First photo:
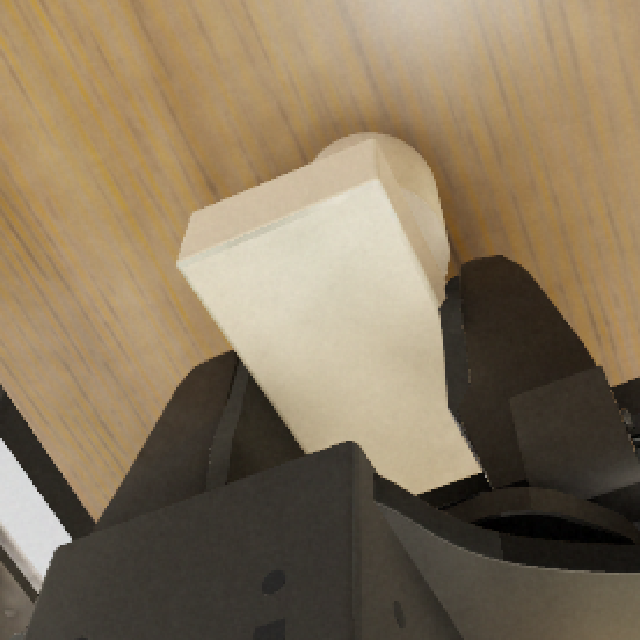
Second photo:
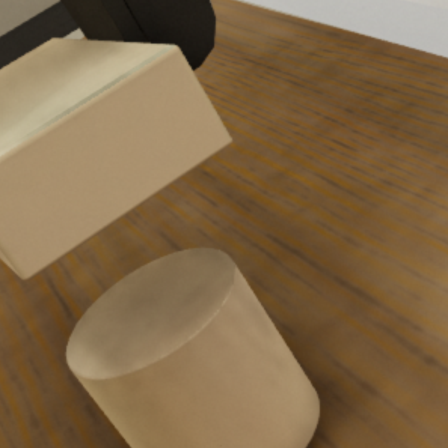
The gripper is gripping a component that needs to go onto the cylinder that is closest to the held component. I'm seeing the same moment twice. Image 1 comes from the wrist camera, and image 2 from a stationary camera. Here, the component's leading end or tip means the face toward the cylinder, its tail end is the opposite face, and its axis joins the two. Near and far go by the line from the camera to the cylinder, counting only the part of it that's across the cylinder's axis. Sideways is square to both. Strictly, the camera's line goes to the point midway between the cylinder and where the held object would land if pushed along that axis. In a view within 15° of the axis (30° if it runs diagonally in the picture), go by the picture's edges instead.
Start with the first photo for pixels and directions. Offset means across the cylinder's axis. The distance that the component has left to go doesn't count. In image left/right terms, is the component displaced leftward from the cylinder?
Yes

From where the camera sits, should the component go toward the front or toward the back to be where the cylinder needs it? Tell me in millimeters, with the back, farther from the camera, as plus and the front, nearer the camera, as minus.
-1.6 mm

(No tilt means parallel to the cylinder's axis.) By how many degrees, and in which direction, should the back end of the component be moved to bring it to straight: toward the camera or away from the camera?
5°, toward the camera

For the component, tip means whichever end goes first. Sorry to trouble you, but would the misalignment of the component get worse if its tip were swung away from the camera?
No
